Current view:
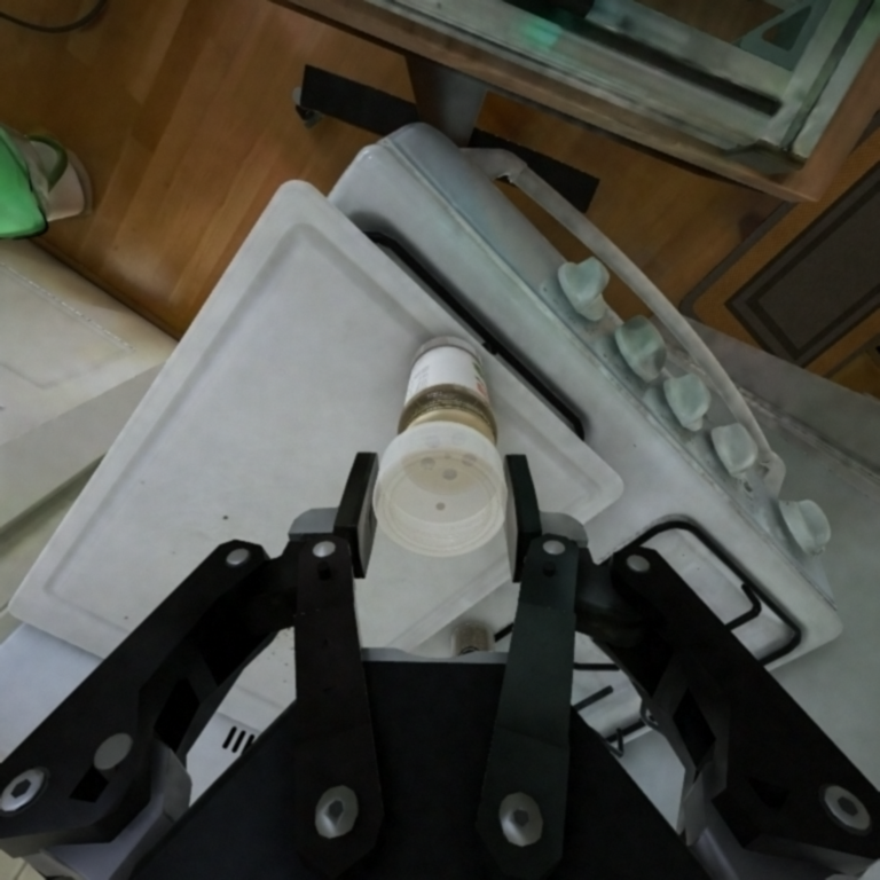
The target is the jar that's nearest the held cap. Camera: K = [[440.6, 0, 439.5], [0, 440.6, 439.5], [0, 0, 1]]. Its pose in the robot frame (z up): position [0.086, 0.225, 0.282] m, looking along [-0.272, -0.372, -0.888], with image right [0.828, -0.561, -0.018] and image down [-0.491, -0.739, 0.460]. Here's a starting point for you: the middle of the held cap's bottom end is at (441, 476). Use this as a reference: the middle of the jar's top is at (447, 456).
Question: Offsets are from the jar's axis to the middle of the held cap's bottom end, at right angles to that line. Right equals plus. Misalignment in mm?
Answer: -2.2 mm

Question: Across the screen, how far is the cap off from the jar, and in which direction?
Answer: 2.2 mm to the left

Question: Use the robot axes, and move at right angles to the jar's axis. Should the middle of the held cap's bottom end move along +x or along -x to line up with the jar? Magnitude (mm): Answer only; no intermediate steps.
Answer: -x, 0.8 mm

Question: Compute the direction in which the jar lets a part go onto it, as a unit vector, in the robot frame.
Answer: [0.00, 0.00, -1.00]

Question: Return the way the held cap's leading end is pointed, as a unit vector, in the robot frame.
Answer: [0.01, 0.01, -1.00]

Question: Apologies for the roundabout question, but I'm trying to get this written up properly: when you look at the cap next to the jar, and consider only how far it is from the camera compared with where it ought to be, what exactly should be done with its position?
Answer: Move it farther from the camera

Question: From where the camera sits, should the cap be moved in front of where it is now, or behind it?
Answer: behind

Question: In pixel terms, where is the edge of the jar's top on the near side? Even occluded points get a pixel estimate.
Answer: (448, 411)

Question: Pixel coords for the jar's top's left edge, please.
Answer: (398, 455)

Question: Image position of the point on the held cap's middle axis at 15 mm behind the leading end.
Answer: (440, 501)

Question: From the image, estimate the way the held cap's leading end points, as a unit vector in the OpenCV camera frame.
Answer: [0.02, -0.47, 0.88]

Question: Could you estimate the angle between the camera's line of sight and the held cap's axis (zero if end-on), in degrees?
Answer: 33 degrees

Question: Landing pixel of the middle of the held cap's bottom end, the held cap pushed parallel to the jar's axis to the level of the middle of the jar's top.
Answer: (442, 446)
